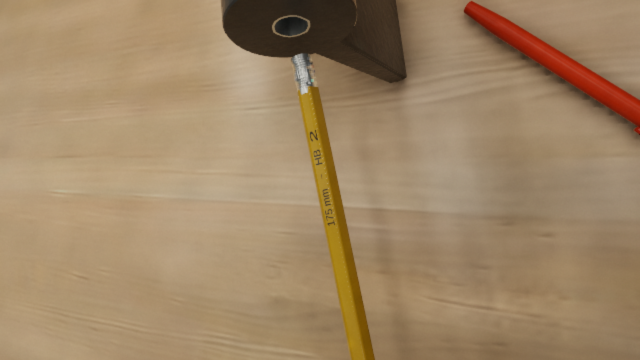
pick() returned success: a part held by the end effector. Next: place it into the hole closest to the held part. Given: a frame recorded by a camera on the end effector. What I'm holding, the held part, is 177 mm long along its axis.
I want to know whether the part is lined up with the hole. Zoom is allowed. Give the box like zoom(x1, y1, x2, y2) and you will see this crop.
zoom(210, 0, 380, 170)
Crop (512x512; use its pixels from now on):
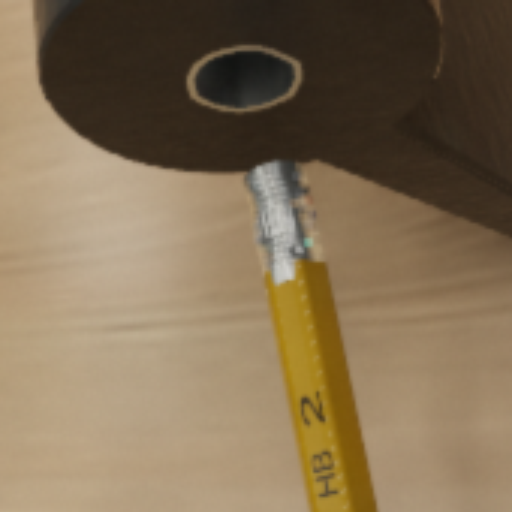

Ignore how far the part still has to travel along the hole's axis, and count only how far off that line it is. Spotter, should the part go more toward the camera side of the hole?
Yes

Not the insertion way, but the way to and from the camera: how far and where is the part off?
5.4 mm too far from the camera

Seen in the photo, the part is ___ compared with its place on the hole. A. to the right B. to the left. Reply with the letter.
A
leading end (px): (274, 176)
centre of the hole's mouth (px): (244, 80)
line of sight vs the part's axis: 64°
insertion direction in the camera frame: [-0.11, -0.99, 0.12]
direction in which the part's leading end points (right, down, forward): [-0.20, -0.97, 0.13]
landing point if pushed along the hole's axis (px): (266, 103)
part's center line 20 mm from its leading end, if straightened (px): (291, 340)
